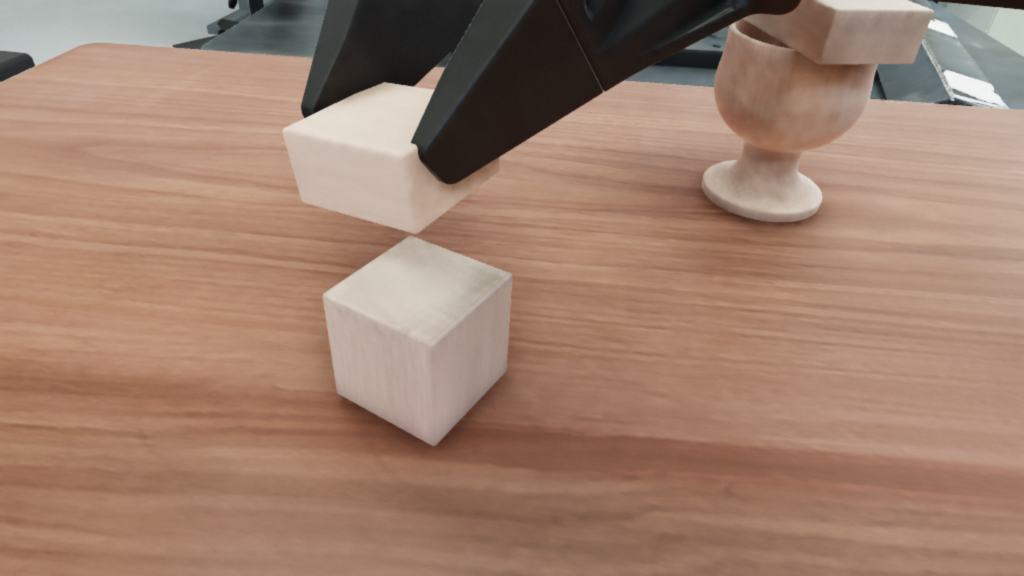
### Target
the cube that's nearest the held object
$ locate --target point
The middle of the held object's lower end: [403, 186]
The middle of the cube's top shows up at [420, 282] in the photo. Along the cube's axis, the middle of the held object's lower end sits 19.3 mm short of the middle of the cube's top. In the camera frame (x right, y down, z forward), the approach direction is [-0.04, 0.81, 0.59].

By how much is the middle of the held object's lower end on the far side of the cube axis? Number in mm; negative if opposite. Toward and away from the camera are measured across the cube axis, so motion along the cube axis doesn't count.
6.2
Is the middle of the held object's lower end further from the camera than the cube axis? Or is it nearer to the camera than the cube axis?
Further
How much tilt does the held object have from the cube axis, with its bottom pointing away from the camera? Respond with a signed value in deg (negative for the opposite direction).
-1
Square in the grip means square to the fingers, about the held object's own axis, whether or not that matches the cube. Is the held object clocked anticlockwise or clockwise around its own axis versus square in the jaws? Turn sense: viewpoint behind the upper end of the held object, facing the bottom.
Anticlockwise
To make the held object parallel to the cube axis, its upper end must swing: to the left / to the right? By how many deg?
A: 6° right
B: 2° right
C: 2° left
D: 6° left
A
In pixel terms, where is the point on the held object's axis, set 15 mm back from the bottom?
[390, 115]
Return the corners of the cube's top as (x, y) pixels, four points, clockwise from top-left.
[319, 292], [411, 232], [514, 273], [431, 345]
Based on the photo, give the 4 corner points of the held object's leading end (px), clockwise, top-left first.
[300, 203], [392, 148], [501, 171], [416, 236]
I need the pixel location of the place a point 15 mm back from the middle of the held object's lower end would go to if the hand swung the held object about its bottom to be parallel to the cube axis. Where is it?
[398, 115]
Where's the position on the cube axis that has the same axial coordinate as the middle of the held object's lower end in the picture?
[416, 201]
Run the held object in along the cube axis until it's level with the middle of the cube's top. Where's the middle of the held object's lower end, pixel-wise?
[408, 266]
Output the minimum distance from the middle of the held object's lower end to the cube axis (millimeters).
6.7 mm
